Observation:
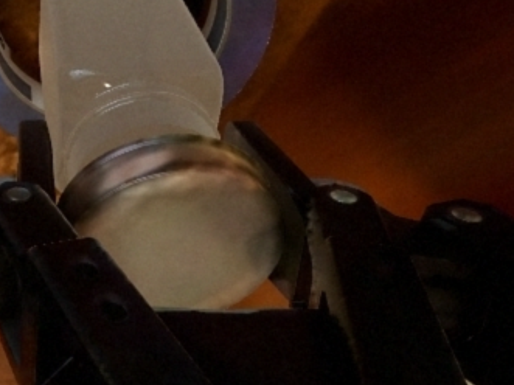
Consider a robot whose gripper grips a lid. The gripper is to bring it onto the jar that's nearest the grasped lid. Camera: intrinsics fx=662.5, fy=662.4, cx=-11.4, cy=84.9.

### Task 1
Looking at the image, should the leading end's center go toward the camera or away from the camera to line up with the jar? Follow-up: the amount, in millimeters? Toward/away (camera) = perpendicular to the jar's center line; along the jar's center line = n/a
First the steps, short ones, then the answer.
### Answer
Leading end at (160, 217), jar at (150, 189)
Gap along the axis ≈ 15.6 mm
Pushed straight on, it lands at (146, 171)
Its miss has a component of 18.1 px toward the camera
Scale that way ≈ 3.36 px/mm
Offset = 18.1 / 3.36 = 5.4 mm
Answer: Away, 5.4 mm

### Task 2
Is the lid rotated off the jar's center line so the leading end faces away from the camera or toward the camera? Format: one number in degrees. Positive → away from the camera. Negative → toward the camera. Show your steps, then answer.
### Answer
Leading end at (160, 217)
10 mm back along its center line: (171, 253)
If it were straight, that would be at (170, 251)
The difference has a component of 2.4 px away from the camera
At about 3.68 px/mm, that's 2.4 / 3.68 = 0.7 mm
Its back end leans asin(0.7 / 10) = 4° that way, so its leading end points toward the camera
Answer: -4

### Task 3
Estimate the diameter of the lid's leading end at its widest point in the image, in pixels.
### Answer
220 px

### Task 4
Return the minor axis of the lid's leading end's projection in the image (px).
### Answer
152 px

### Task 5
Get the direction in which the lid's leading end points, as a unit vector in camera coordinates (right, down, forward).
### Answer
[-0.01, -0.56, 0.83]

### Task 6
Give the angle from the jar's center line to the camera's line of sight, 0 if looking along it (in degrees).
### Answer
41°
